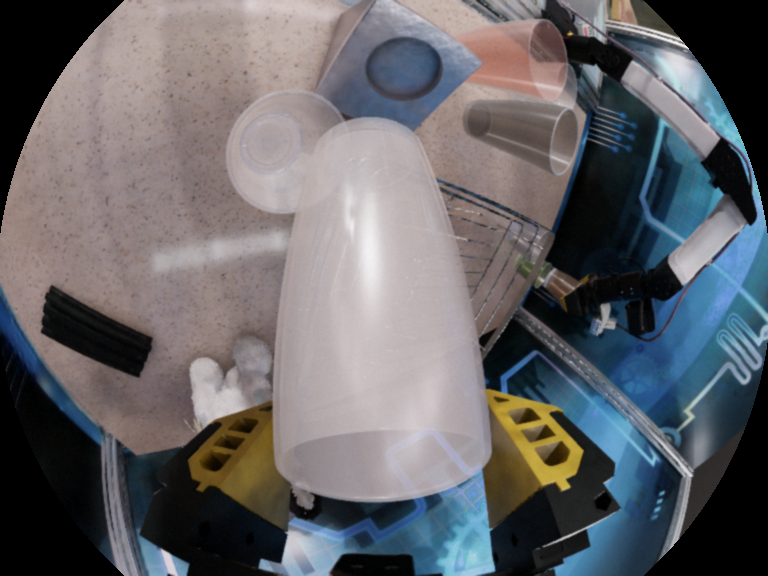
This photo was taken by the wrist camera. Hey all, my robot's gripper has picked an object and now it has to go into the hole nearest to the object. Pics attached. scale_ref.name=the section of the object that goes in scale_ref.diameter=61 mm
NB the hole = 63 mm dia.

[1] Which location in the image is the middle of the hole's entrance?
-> (404, 70)
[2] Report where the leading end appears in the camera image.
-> (368, 158)
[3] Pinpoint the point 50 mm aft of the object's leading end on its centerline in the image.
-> (371, 240)
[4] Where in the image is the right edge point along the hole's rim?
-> (442, 68)
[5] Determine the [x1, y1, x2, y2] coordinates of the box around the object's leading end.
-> [313, 115, 423, 190]
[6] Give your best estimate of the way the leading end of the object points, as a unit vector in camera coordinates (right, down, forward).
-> [-0.06, -0.96, 0.28]
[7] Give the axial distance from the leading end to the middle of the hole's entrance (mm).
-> 108.5 mm
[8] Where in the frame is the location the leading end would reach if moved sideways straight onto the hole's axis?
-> (425, 150)
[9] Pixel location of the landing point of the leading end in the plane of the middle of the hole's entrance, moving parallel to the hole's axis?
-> (367, 76)
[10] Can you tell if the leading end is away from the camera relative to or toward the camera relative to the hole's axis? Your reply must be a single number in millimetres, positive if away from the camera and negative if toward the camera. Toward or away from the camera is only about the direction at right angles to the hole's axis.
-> 0.9
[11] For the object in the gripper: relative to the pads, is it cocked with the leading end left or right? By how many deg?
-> left, 1°
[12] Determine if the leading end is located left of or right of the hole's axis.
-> left
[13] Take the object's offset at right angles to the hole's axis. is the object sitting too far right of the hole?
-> no
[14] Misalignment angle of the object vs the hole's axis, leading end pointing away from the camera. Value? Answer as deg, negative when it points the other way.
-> -4
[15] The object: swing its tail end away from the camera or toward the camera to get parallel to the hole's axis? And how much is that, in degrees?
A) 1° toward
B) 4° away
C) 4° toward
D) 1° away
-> C
